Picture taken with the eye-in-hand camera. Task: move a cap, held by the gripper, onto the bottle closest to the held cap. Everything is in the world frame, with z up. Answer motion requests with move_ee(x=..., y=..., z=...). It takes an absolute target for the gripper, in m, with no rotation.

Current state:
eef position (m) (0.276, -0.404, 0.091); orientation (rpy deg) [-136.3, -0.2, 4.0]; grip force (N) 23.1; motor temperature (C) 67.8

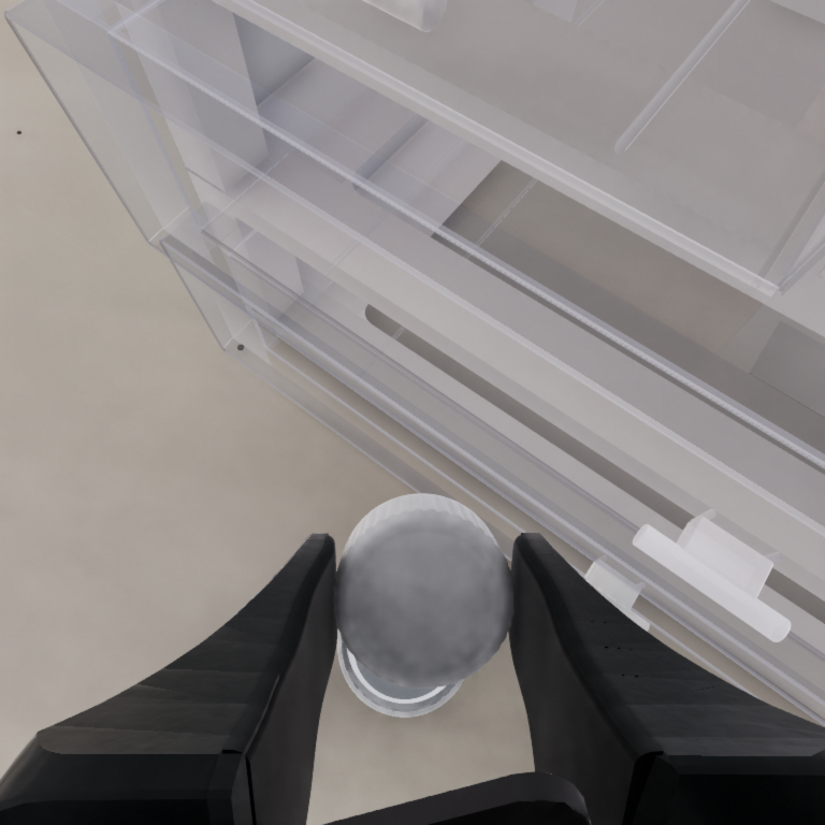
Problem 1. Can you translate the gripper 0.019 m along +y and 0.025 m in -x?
move_ee(x=0.251, y=-0.385, z=0.091)
